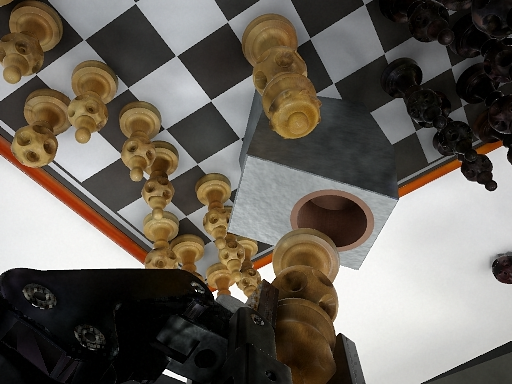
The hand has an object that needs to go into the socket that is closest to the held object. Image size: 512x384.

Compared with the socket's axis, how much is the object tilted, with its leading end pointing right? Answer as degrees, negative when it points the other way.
-1
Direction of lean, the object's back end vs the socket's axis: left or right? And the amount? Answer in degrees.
1° right
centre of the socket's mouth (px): (331, 222)
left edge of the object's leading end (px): (272, 255)
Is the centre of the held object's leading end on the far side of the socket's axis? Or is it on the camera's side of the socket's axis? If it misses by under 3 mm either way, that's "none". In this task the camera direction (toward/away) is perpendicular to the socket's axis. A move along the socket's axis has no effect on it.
none
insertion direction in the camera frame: [0.18, -0.61, 0.77]
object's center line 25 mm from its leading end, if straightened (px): (301, 296)
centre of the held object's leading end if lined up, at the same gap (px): (328, 263)
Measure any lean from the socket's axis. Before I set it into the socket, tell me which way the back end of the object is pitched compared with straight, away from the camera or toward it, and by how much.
Toward the camera by 25°
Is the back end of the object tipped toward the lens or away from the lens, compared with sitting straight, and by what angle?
Toward the lens, 25°
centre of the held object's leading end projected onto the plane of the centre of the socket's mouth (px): (311, 219)
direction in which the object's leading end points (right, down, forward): [0.15, -0.21, 0.97]
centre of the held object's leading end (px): (305, 259)
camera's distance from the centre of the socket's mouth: 26.7 cm
